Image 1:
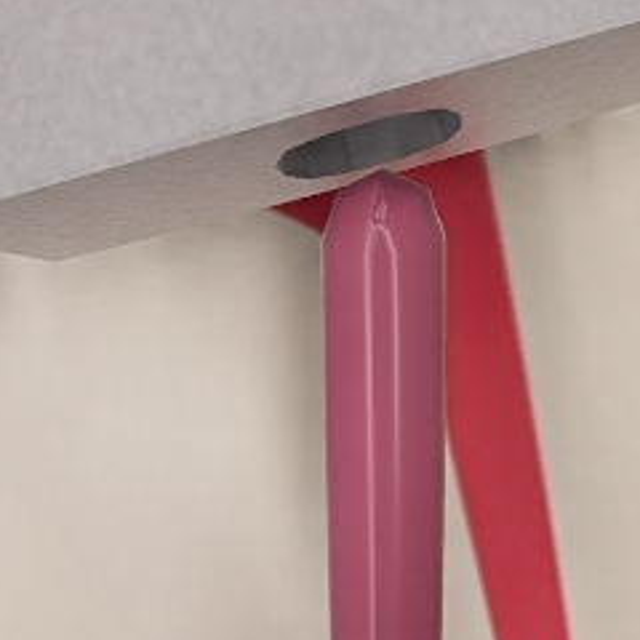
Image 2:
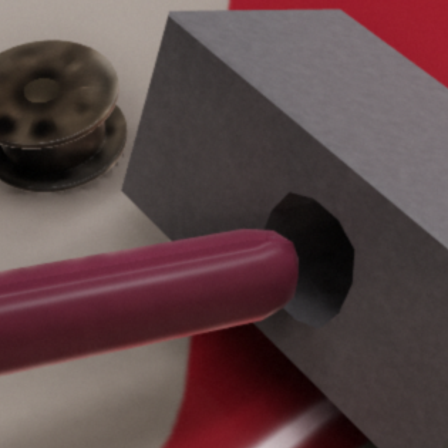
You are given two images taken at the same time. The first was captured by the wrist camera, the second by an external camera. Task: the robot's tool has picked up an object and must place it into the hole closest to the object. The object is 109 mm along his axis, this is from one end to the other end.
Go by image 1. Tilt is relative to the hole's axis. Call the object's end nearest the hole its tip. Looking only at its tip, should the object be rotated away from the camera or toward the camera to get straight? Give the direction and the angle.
Away from the camera, 12.6°

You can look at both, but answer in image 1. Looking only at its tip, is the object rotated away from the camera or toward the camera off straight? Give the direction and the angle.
Toward the camera, 12.6°

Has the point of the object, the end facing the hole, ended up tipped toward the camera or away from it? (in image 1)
Toward the camera

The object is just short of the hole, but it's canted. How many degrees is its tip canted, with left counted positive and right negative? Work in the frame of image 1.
-14.3°

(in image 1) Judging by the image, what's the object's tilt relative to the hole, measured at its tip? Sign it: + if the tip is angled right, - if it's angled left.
14.3°

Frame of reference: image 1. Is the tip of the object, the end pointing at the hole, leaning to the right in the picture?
Yes
